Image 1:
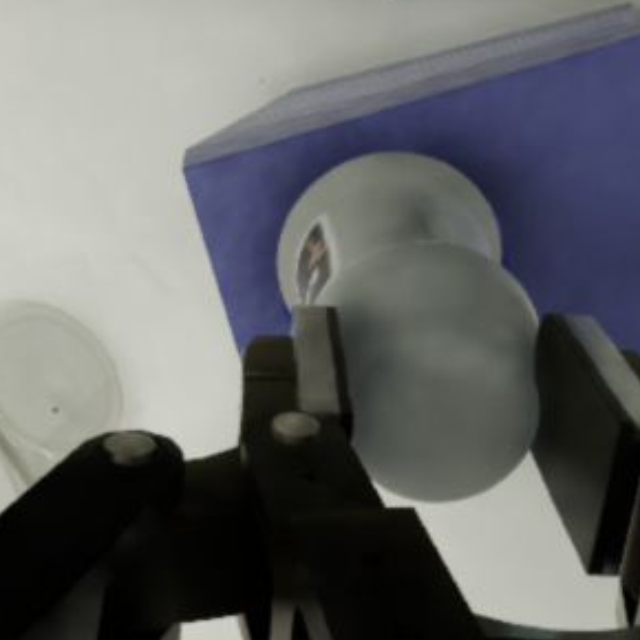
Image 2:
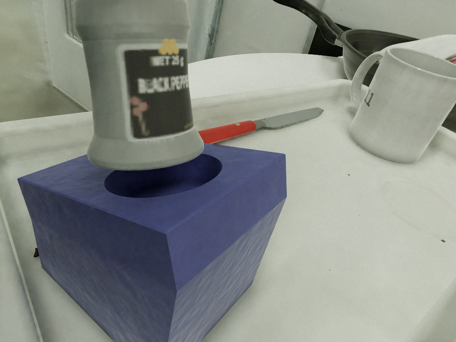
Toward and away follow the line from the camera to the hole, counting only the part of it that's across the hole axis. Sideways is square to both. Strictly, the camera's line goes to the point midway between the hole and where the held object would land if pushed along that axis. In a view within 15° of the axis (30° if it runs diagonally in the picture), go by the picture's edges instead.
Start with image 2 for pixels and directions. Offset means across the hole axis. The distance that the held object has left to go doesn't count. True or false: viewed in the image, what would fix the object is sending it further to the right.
True

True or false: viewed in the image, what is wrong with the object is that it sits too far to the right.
False

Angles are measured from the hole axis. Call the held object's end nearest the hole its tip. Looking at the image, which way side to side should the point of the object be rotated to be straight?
Right

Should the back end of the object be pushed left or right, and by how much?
Left, 4°

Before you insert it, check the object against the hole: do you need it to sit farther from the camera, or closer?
Farther

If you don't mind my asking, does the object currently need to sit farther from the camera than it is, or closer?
farther

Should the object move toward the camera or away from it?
away
